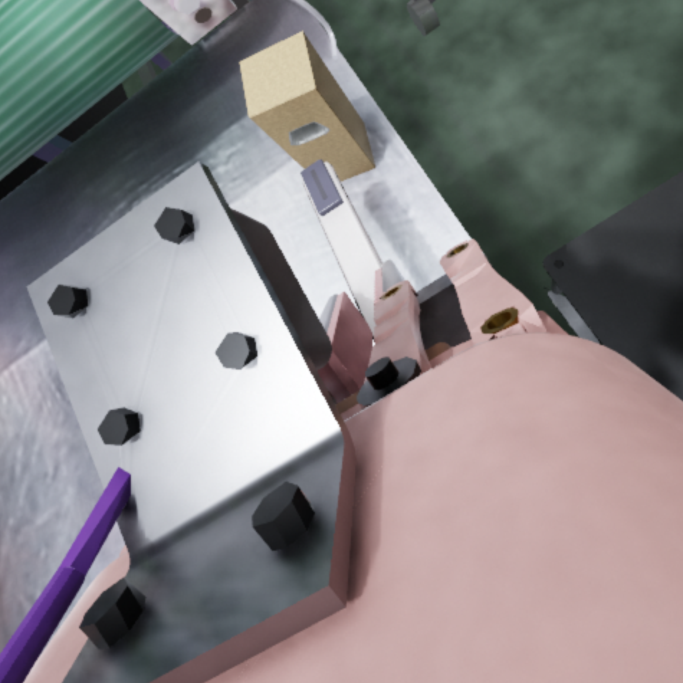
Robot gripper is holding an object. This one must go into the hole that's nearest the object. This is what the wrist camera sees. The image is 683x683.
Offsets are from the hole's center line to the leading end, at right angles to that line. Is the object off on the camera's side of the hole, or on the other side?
the camera's side

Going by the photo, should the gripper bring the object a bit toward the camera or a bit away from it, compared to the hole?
A bit away from the camera, 3.0 mm.

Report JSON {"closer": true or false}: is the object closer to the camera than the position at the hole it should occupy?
{"closer": true}

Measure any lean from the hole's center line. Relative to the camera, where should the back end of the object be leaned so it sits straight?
Away from the camera

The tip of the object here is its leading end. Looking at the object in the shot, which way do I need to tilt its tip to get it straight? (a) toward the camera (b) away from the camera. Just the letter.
a

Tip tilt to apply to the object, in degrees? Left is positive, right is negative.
-9.7°
